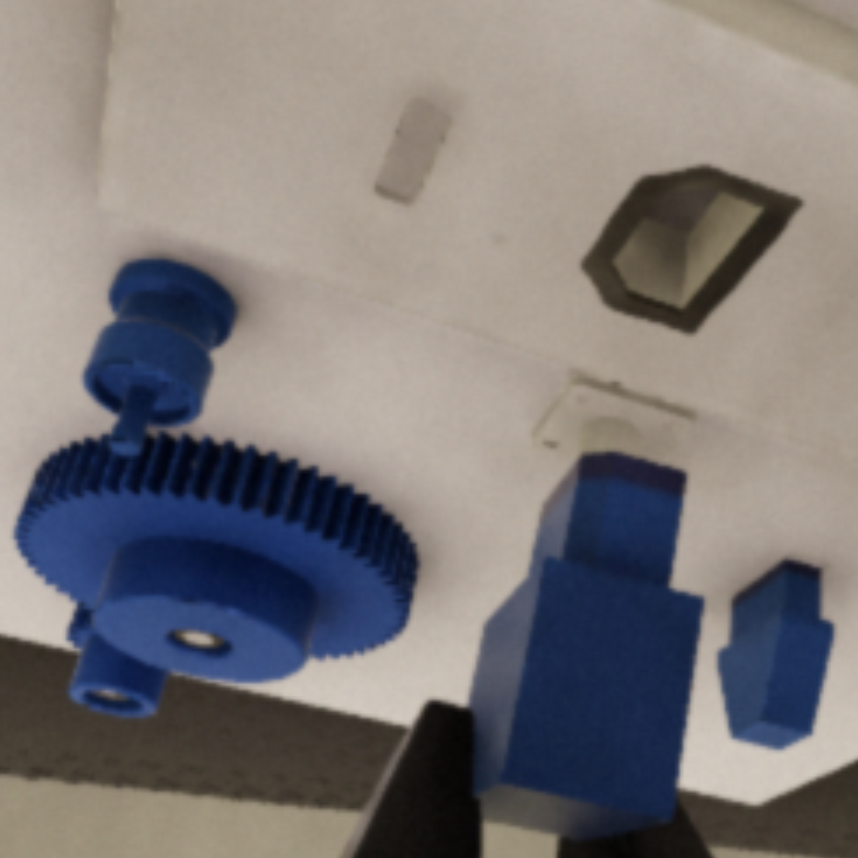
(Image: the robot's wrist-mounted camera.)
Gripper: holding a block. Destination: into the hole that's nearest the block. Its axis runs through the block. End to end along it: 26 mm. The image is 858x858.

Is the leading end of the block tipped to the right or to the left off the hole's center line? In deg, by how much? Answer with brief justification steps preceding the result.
Leading end at (607, 493)
20 mm back along its center line: (562, 736)
If it were straight, that would be at (581, 728)
The difference has a component of 18.8 px to the left
At about 13.49 px/mm, that's 18.8 / 13.49 = 1.4 mm
Its tail end leans asin(1.4 / 20) = 4° that way, so its leading end points to the right
=> right, 4°

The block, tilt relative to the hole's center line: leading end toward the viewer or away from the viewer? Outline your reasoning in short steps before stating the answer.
If it were straight, the block would be seen about 60° from end-on
It's seen about 68° from end-on
Its tail end leans 68 - 60 = 8° away from the viewer, so its leading end points toward the viewer
=> toward

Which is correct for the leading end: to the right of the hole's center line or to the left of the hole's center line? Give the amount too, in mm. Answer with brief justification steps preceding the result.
Leading end at (607, 493), hole at (678, 249)
Gap along the axis ≈ 32.1 mm
Pushed straight in, it lands at (639, 201)
Its miss has a component of 43.6 px to the left
Scale that way ≈ 10.31 px/mm
Offset = 43.6 / 10.31 = 4.2 mm
=> left, 4.2 mm

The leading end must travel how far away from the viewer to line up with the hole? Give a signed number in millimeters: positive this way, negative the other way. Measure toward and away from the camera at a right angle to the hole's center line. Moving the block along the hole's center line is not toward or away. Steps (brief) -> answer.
Leading end at (607, 493), hole at (678, 249)
Gap along the axis ≈ 32.1 mm
Pushed straight in, it lands at (639, 201)
Its miss has a component of 44.4 px toward the viewer
Scale that way ≈ 7.06 px/mm
Offset = 44.4 / 7.06 = 6.3 mm
=> 6.3
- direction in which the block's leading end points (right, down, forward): [0.17, -0.90, 0.40]
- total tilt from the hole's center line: 9°
